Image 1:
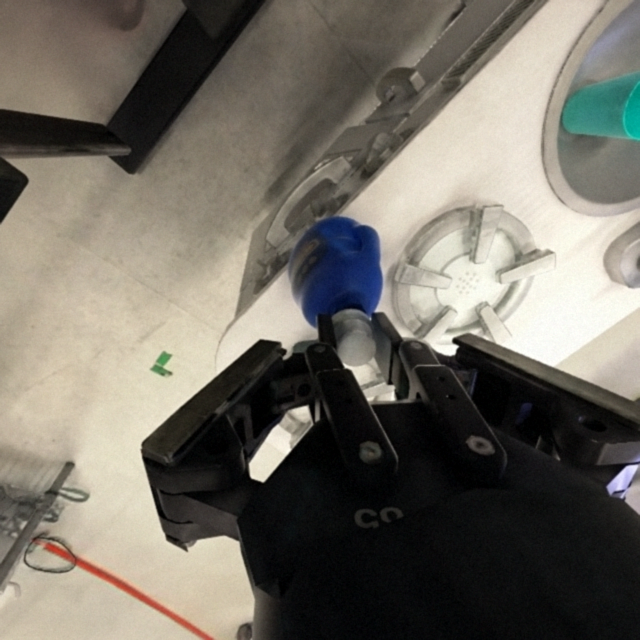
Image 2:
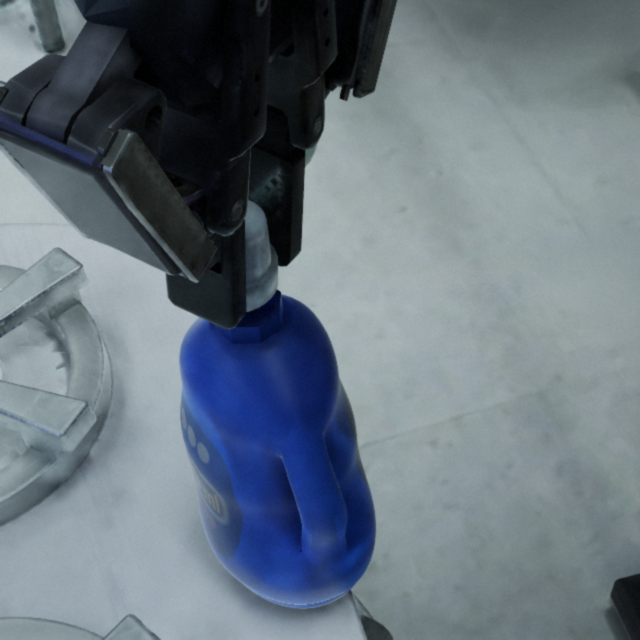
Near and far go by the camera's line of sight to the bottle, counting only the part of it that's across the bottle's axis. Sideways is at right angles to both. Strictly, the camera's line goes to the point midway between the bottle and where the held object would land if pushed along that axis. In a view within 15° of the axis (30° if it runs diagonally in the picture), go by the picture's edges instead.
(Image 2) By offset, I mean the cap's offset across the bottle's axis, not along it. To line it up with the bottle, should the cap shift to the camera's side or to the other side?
the camera's side
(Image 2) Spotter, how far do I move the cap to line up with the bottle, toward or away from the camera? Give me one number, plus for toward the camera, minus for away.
+4 mm
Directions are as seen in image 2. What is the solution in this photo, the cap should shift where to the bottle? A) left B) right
B
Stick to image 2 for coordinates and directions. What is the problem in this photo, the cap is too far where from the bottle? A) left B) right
A
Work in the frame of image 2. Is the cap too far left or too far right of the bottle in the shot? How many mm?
Left, 3 mm
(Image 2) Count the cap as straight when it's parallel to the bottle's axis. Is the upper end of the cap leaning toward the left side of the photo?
No
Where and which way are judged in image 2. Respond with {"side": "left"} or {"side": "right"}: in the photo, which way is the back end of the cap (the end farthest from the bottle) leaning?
{"side": "right"}
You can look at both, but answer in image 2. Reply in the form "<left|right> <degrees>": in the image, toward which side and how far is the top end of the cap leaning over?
right 6
